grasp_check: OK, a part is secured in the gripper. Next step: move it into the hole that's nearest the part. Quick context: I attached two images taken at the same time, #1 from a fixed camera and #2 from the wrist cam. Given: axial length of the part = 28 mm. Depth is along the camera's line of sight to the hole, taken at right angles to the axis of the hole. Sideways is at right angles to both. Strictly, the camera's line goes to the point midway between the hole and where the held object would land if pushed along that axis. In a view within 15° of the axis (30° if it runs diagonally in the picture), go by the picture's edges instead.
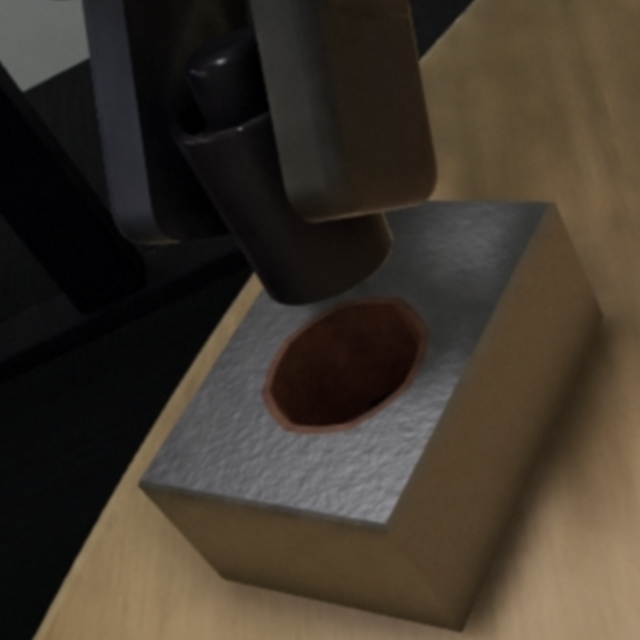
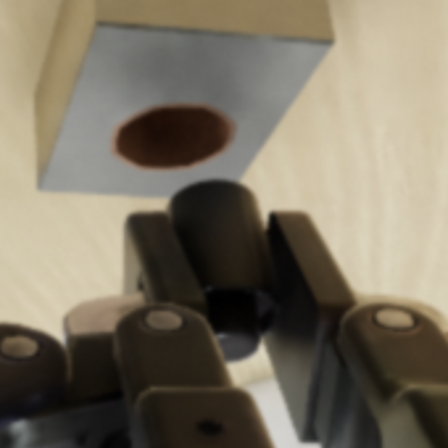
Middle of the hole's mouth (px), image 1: (344, 362)
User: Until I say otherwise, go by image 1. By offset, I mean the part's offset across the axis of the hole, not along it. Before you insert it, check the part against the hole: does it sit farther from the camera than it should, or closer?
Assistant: Closer
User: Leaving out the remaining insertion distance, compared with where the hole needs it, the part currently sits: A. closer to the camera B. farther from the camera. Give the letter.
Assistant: A
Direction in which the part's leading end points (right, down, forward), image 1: [0.35, 0.78, 0.52]
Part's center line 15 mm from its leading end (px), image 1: (276, 155)
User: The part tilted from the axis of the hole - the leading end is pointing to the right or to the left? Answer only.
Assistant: Left
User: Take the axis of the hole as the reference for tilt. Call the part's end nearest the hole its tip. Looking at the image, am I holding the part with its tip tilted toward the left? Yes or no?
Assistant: Yes
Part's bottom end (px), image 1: (330, 266)
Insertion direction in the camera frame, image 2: [-0.02, -0.90, 0.44]
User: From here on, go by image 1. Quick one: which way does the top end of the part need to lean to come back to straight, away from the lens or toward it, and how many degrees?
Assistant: Toward the lens, 10°
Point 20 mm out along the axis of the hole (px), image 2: (182, 237)
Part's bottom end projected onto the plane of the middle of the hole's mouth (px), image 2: (202, 133)
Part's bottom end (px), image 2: (211, 208)
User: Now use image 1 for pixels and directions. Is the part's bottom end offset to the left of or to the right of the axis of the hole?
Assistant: Right
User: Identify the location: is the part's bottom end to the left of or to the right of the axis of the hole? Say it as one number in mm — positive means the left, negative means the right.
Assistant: -4.8
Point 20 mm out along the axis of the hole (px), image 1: (270, 249)
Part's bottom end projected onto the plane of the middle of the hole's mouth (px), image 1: (383, 351)
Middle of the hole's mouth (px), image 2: (172, 138)
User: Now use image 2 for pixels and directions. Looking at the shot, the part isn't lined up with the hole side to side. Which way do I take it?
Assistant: Left
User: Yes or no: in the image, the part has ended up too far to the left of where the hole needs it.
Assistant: No
